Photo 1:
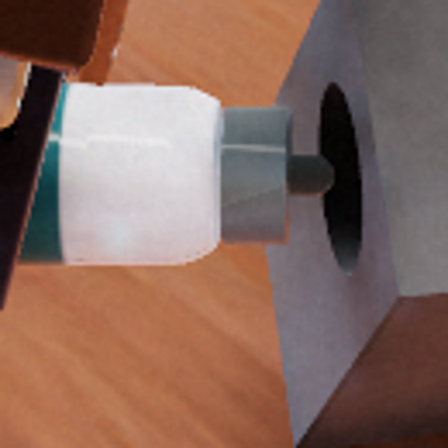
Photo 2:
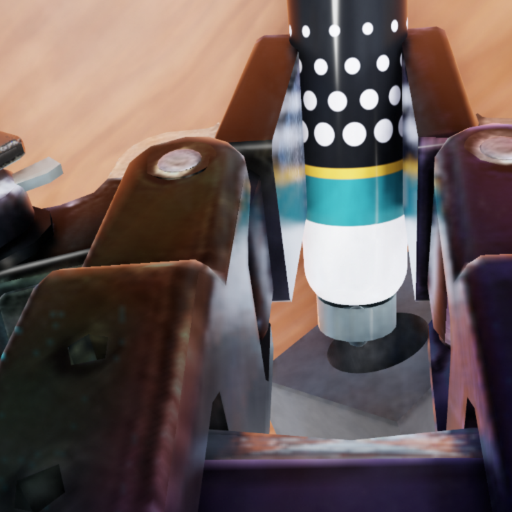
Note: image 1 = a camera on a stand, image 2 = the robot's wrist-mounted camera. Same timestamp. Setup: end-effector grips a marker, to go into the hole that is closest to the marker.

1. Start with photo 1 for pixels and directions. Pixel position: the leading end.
(334, 175)
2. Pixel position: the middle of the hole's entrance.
(339, 177)
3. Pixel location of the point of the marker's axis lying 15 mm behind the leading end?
(172, 174)
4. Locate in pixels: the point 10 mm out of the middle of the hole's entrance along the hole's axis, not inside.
(235, 188)
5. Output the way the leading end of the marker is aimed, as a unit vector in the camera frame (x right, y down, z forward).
[1.00, 0.01, 0.08]
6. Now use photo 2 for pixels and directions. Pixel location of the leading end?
(357, 345)
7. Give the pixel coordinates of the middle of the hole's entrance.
(377, 341)
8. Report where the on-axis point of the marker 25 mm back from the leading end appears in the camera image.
(353, 204)
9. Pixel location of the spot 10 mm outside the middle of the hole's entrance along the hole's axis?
(360, 291)
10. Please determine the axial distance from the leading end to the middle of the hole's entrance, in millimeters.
1.4
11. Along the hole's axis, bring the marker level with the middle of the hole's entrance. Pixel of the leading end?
(360, 352)
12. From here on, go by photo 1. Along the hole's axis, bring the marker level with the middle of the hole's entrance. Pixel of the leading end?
(348, 174)
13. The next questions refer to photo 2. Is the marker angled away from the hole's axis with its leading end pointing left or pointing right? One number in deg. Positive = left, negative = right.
+15
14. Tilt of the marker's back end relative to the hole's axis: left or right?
right
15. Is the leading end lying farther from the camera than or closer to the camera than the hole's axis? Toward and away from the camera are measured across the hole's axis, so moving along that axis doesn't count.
closer
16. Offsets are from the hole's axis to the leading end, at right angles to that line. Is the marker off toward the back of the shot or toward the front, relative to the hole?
Toward the front
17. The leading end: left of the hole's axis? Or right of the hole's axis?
left
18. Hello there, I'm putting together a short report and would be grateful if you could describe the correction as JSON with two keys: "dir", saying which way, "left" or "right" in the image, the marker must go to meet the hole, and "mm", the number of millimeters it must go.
{"dir": "right", "mm": 3.4}
